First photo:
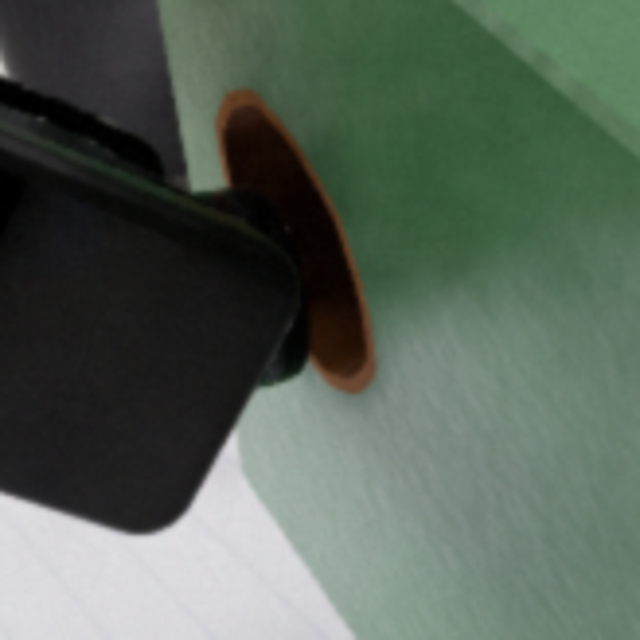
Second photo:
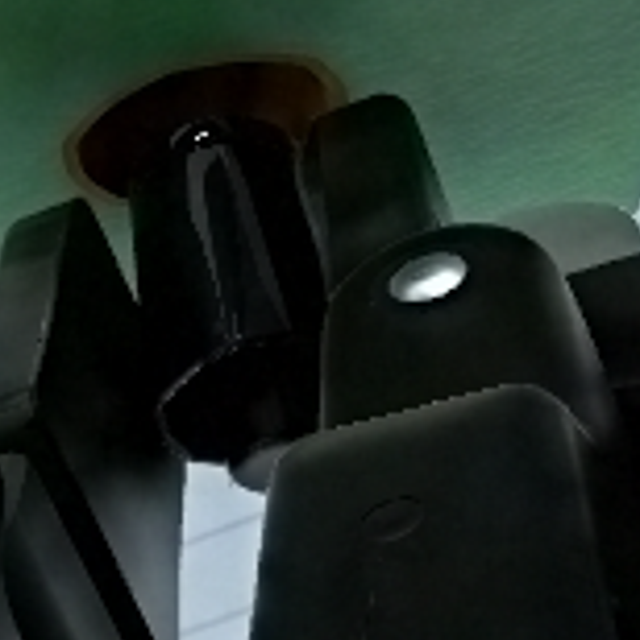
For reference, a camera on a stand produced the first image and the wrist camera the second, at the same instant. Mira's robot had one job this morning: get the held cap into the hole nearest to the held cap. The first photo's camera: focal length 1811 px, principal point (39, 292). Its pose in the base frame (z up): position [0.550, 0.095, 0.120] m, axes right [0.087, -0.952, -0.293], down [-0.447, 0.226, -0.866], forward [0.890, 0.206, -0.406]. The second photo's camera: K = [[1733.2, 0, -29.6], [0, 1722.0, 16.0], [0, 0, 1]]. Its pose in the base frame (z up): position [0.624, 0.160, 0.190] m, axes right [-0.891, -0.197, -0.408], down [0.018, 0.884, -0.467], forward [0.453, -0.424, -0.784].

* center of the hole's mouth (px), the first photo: (291, 243)
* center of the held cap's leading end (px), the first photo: (270, 281)
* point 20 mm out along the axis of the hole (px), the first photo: (44, 347)
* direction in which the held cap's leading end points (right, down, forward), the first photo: [0.95, -0.22, 0.23]
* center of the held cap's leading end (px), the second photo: (214, 171)
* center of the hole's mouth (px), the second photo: (206, 134)
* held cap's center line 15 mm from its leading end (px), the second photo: (251, 318)
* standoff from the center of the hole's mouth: 2 mm
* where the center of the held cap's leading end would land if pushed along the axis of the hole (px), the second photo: (208, 149)
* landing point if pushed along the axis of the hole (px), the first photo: (296, 270)
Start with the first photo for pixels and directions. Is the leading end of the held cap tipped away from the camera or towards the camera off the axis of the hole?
away
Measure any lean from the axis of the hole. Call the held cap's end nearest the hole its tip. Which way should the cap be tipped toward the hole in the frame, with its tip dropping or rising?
rising
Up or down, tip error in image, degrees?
Down 9°
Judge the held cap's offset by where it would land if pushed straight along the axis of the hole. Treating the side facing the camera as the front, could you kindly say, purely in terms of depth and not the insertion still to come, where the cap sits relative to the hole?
Behind it
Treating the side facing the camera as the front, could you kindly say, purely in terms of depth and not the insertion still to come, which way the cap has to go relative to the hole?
Toward the front
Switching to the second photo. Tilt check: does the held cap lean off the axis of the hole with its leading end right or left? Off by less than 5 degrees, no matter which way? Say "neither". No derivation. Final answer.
neither
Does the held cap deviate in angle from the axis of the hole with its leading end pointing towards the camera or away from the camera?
away
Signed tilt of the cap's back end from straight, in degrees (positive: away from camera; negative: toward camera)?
-10°
